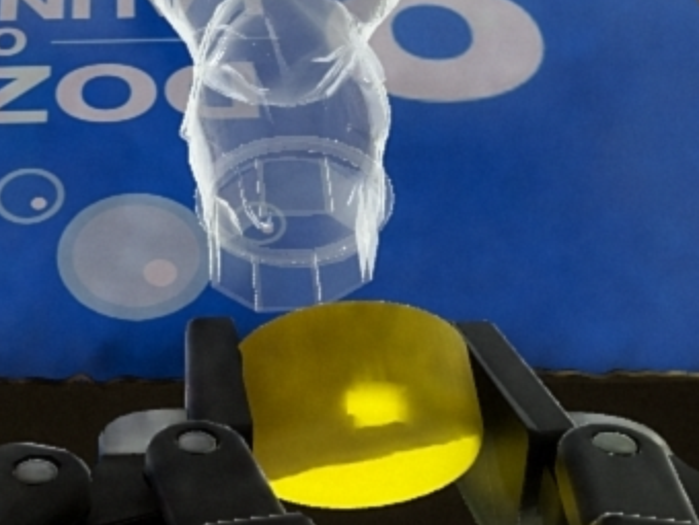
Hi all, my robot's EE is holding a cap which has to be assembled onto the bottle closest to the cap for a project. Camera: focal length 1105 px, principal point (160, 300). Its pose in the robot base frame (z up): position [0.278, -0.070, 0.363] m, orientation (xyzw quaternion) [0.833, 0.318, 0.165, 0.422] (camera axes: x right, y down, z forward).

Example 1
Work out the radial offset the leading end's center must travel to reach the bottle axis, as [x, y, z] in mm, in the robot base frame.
[5.6, -12.7, 0.0]

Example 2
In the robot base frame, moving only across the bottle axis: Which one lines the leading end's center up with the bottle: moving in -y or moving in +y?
-y

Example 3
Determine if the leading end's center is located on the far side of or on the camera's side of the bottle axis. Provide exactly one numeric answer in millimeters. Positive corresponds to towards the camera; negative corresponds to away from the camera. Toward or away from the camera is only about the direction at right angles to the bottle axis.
12.2

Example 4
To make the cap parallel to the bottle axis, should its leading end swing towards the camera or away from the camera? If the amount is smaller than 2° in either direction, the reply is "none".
none

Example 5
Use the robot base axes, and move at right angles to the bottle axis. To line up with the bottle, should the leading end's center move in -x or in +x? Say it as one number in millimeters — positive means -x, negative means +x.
-5.6

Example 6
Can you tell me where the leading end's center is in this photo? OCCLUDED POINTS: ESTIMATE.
(346, 366)

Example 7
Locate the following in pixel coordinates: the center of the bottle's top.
(292, 264)

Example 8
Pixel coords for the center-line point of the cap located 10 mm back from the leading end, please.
(354, 425)

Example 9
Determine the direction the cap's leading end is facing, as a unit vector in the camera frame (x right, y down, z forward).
[-0.02, -0.81, 0.58]

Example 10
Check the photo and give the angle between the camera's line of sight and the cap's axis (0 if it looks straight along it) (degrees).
58

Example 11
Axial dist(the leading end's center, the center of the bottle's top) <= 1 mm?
No

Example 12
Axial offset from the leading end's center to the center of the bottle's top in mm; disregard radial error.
29.5 mm

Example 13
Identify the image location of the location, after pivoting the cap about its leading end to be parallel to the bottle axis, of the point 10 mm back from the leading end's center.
(353, 425)

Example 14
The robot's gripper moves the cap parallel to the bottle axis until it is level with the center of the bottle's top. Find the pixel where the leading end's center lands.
(327, 214)
